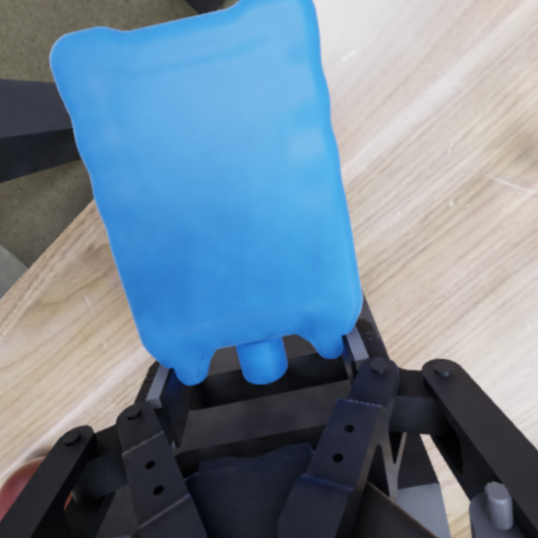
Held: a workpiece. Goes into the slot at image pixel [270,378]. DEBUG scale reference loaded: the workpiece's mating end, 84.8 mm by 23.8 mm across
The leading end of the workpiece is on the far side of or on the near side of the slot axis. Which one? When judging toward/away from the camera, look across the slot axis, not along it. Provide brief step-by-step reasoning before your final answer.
Leading end at x=265, y=369, slot at x=270, y=378
Gap along the axis ≈ 24.2 mm
Pushed straight in, it lands at x=280, y=415
Its miss has a component of 38.8 px to the near side
Scale that way ≈ 1.45 px/mm
Offset = 38.8 / 1.45 = 26.8 mm
So: near side
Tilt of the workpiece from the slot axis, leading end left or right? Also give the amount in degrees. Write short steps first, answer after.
Leading end at x=265, y=369
50 mm back along its center line: x=239, y=261
If it were straight, that would be at x=231, y=263
The difference has a component of 8.8 px right
At about 2.58 px/mm, that's 8.8 / 2.58 = 3.4 mm
Its rear end leans asin(3.4 / 50) = 4° that way, so its leading end points left
So: 4° left
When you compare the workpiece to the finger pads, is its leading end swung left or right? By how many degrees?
0°
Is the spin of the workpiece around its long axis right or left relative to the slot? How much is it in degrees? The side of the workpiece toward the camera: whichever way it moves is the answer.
3° right
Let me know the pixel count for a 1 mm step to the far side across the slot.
1.3
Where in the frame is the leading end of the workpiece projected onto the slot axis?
x=256, y=337
